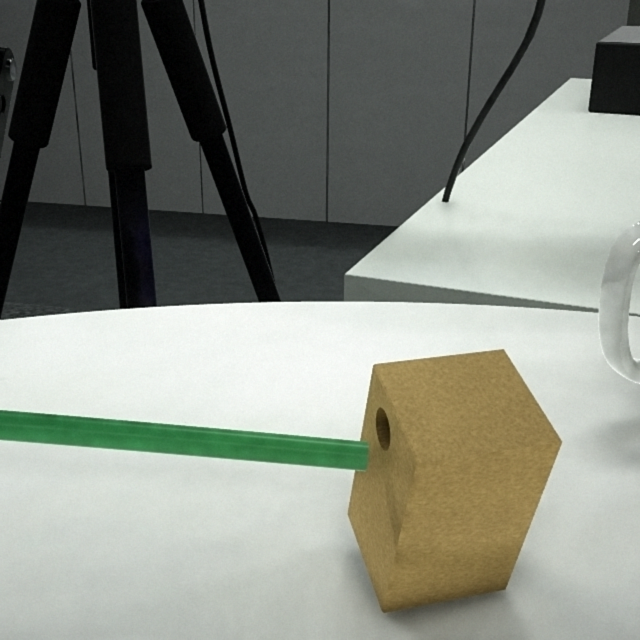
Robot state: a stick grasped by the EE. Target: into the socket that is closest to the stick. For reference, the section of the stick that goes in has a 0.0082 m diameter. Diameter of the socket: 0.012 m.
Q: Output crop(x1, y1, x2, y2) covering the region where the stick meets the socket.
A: crop(280, 370, 430, 520)
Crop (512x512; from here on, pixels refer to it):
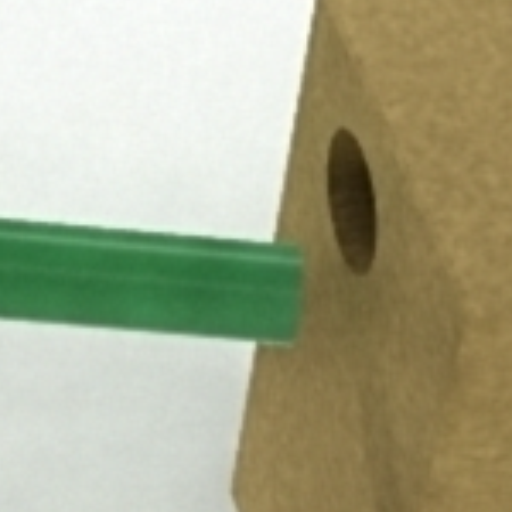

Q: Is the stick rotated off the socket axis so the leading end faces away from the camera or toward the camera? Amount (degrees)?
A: 10.3° toward

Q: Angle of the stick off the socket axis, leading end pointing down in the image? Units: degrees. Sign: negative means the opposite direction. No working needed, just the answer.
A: 12.5

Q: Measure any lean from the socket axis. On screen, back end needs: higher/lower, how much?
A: Lower, 12.5°

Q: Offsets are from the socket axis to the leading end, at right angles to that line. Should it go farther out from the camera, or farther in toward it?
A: Farther in toward the camera, 3.6 mm.
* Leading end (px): (295, 294)
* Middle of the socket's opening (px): (351, 202)
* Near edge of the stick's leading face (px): (301, 292)
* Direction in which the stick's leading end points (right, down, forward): [1.00, 0.09, 0.05]
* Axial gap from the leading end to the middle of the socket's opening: 4.6 mm
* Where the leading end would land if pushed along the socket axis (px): (350, 287)
